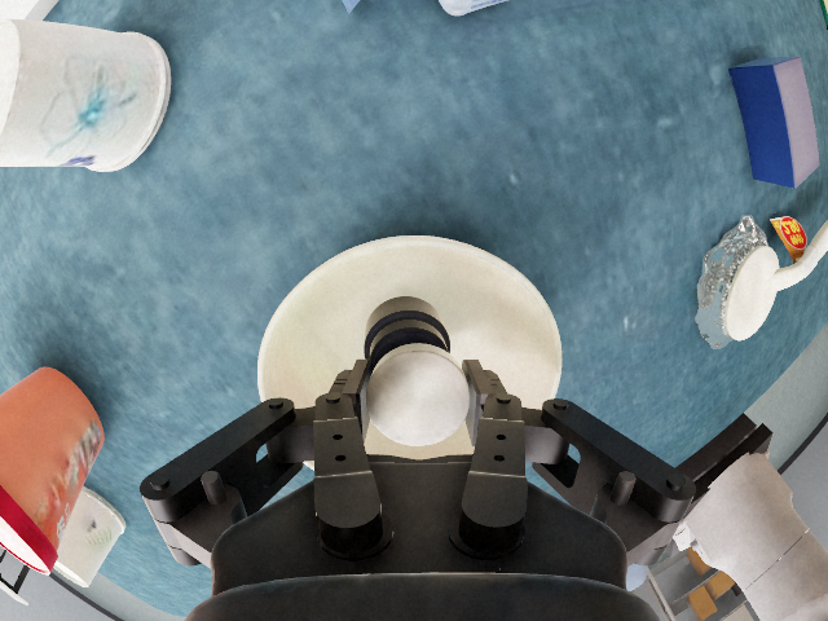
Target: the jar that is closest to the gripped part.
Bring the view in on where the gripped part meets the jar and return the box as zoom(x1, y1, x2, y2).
zoom(360, 310, 510, 460)
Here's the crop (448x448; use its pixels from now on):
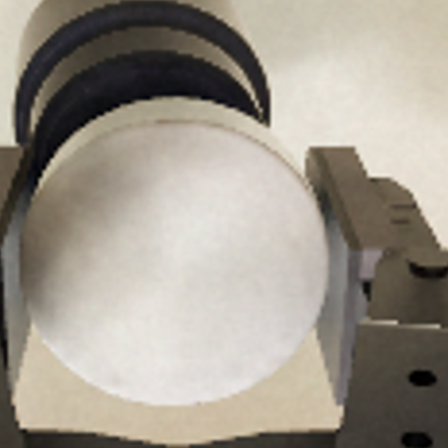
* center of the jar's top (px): (150, 165)
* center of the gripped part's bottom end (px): (173, 237)
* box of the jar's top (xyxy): [30, 59, 266, 259]
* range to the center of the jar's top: 15.4 cm
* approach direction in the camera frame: [-0.10, -0.40, 0.91]
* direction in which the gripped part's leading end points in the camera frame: [0.00, -0.14, 0.99]
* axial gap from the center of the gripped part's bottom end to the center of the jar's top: 9.7 mm
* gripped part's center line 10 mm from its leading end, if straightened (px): (182, 281)
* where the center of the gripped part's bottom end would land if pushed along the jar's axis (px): (166, 198)
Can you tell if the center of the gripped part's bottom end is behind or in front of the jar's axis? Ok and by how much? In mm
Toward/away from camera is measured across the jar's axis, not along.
6.2 mm behind
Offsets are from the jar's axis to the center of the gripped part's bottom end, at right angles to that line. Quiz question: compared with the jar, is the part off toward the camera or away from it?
Away from it
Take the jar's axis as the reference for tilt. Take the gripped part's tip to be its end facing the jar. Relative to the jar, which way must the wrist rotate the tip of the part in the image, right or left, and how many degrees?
Left, 3.3 degrees
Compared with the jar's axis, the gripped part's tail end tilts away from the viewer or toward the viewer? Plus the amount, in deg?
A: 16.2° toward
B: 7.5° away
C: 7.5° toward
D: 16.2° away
A
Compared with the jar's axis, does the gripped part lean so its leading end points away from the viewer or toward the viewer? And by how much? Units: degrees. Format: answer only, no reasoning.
16.2° away
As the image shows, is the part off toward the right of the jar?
Yes
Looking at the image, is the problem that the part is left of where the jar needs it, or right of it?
It's right of it.
